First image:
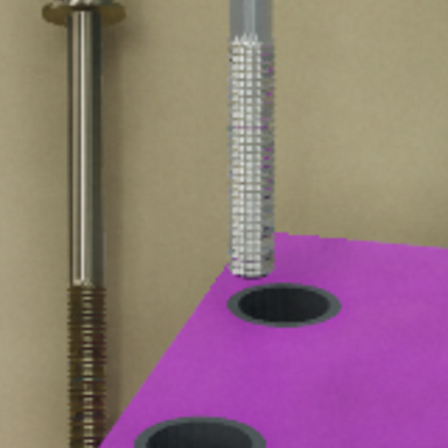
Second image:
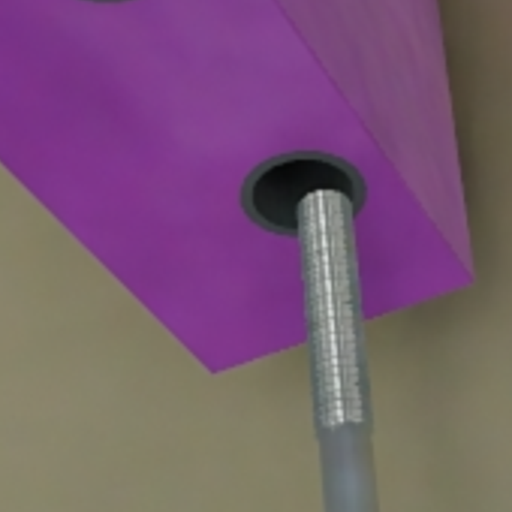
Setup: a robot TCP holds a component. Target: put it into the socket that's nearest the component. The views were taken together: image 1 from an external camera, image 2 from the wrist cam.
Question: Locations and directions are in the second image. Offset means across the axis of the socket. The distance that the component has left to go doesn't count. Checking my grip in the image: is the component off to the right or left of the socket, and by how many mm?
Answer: Right, 1.8 mm

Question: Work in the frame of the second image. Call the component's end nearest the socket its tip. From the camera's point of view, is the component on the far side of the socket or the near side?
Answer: The near side

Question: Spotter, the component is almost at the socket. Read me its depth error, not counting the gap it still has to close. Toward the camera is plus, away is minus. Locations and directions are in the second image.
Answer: +3.1 mm
